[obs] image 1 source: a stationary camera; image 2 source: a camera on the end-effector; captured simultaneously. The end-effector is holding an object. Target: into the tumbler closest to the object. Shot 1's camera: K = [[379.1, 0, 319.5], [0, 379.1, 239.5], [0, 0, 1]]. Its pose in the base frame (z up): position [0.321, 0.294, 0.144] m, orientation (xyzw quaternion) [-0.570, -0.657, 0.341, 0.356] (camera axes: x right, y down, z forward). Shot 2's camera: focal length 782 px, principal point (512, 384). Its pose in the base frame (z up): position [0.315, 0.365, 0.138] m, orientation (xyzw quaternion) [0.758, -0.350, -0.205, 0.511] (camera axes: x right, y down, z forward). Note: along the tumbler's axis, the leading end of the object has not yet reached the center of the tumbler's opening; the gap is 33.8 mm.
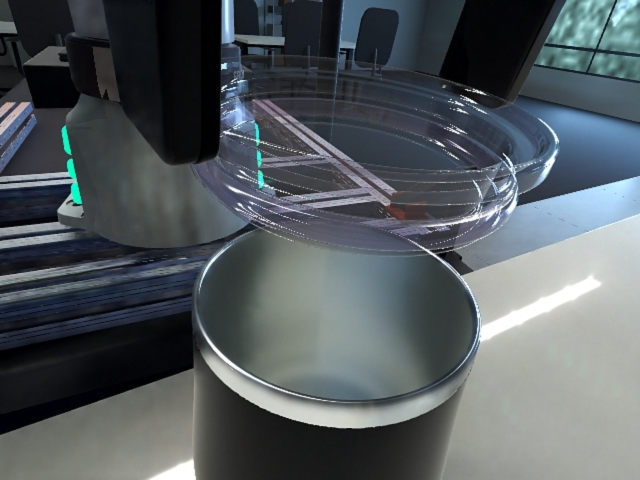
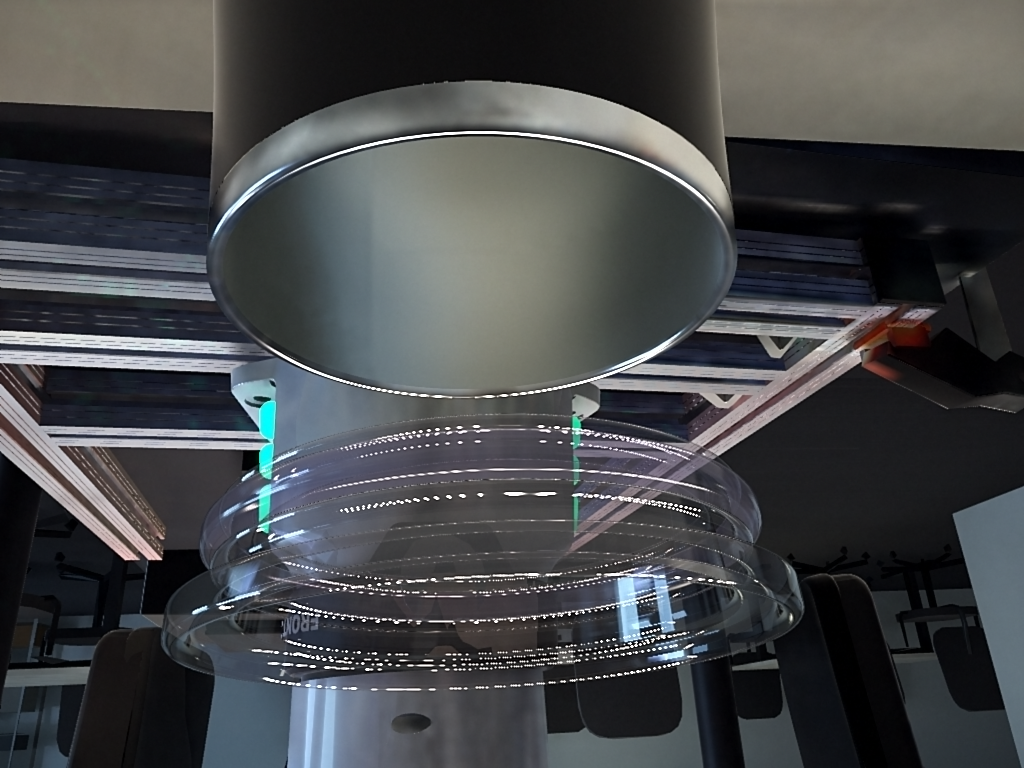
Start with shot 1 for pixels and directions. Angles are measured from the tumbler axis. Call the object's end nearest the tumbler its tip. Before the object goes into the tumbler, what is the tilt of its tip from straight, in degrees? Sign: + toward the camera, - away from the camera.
-4°

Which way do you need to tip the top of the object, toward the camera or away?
away

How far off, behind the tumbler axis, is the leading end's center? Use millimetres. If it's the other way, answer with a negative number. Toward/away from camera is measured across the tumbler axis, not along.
0.5

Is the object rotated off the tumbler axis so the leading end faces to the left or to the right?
left

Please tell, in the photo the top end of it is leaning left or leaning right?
right

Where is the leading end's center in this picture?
(349, 169)

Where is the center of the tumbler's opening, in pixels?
(337, 283)

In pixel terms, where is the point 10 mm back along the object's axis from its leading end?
(357, 127)

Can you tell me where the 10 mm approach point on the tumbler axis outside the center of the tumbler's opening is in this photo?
(340, 254)

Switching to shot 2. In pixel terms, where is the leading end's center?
(484, 520)

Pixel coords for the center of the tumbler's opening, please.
(477, 303)

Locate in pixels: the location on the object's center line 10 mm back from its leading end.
(487, 593)

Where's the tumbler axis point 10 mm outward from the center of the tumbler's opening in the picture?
(478, 361)

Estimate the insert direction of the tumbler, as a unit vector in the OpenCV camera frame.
[-0.05, -0.92, 0.39]

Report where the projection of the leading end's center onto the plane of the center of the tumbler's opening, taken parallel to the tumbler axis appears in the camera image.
(477, 305)

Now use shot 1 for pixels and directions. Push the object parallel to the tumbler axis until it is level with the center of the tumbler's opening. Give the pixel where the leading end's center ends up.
(335, 282)
